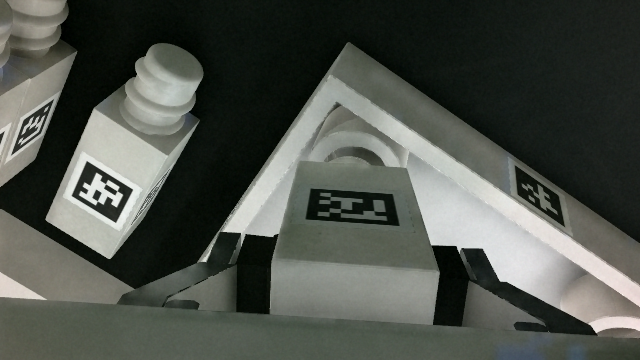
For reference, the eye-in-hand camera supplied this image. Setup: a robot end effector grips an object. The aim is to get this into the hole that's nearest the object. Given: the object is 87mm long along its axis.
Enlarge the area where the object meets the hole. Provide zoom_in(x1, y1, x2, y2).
zoom_in(120, 10, 470, 360)
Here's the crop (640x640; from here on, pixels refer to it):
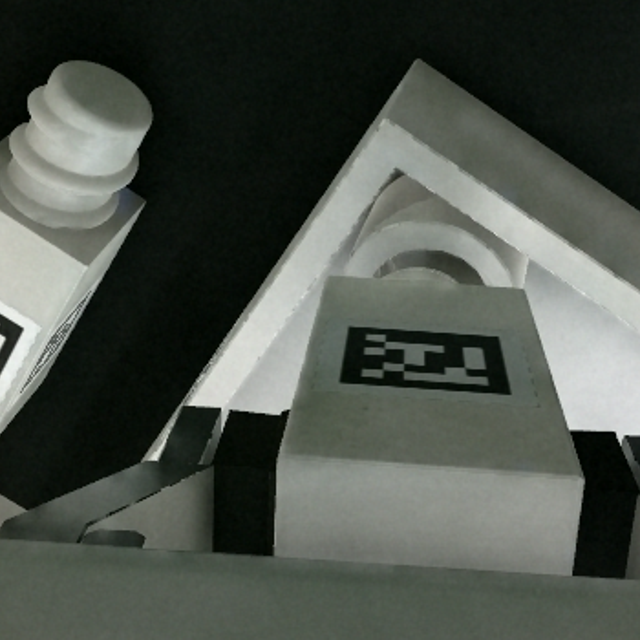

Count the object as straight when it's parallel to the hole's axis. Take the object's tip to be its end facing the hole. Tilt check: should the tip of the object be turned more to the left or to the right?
right

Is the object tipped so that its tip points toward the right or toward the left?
Its tip points toward the left.

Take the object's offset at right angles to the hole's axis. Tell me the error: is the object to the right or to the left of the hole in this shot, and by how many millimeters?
To the left, 1.6 millimeters

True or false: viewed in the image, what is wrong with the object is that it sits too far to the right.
False

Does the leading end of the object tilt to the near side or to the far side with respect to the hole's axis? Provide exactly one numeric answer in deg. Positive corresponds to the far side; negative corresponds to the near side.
15

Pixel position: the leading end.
(417, 320)

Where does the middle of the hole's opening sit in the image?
(431, 307)

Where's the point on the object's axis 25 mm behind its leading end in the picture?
(418, 372)

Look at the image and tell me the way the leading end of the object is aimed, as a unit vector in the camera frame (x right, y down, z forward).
[0.04, -0.31, 0.95]

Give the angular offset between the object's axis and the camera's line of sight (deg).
19

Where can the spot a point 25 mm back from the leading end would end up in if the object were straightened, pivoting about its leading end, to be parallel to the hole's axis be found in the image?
(389, 402)

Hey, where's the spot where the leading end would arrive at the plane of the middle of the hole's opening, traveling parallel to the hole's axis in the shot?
(422, 306)
